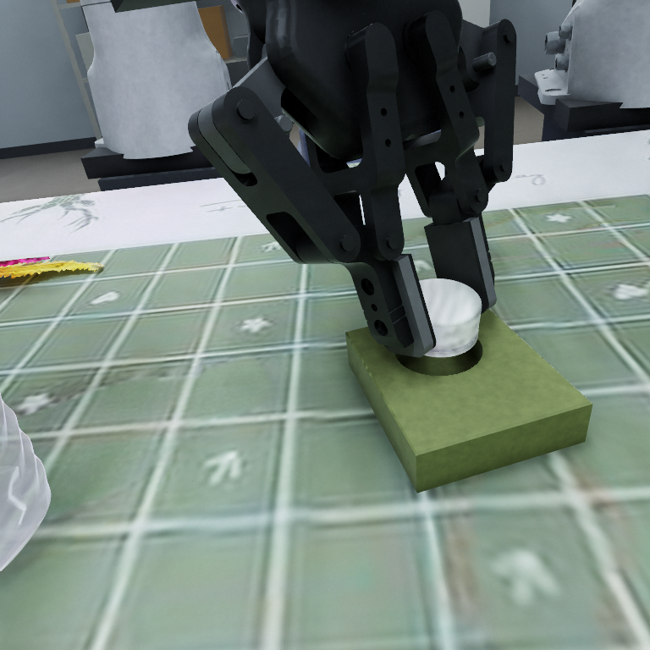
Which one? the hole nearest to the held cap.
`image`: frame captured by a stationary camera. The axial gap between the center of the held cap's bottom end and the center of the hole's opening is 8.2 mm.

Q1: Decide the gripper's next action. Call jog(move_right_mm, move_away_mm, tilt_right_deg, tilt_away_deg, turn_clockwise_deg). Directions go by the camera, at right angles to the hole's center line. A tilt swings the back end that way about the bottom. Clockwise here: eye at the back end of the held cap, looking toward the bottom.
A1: jog(0.2, 0.0, -4, 4, 0)
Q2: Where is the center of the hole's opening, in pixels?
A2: (437, 348)
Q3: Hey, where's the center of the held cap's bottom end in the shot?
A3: (437, 332)
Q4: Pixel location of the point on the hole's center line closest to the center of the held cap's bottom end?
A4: (437, 332)
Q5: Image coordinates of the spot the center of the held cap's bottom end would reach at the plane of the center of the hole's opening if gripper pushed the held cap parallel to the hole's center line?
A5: (437, 348)
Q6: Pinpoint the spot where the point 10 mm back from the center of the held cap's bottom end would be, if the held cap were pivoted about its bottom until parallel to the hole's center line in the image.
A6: (437, 310)
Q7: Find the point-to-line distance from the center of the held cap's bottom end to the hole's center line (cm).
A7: 0.0
